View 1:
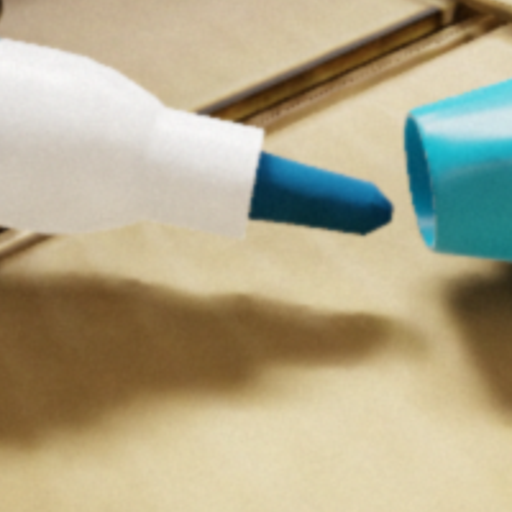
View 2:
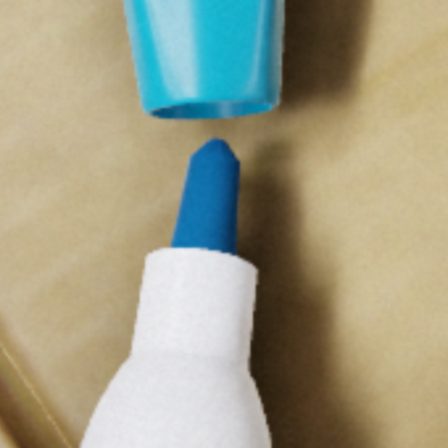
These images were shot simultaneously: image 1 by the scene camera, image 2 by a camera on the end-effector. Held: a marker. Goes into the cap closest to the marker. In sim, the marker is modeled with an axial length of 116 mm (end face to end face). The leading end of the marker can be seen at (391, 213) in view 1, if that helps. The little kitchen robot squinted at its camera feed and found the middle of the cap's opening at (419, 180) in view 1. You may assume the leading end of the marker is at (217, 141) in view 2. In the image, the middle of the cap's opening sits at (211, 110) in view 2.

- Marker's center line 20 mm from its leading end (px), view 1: (167, 166)
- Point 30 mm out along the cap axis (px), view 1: (77, 215)
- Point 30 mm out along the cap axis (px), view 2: (232, 442)
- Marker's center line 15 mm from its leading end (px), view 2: (197, 297)
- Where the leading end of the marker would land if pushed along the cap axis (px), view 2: (215, 114)
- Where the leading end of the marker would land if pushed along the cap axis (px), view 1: (421, 210)

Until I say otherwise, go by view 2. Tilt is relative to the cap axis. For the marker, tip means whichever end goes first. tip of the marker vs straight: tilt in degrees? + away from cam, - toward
+14.8°

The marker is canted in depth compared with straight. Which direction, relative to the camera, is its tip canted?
Away from the camera

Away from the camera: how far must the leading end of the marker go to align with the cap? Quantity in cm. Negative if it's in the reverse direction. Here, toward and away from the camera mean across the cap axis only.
-0.29

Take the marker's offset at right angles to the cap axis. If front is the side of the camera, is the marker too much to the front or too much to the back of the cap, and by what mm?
Too much to the back, 2.9 mm.

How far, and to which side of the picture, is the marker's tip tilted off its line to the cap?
10.3° to the right

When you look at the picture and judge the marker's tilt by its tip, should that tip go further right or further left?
The tip should go further left.

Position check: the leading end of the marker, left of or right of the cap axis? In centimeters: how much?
0.04 cm right
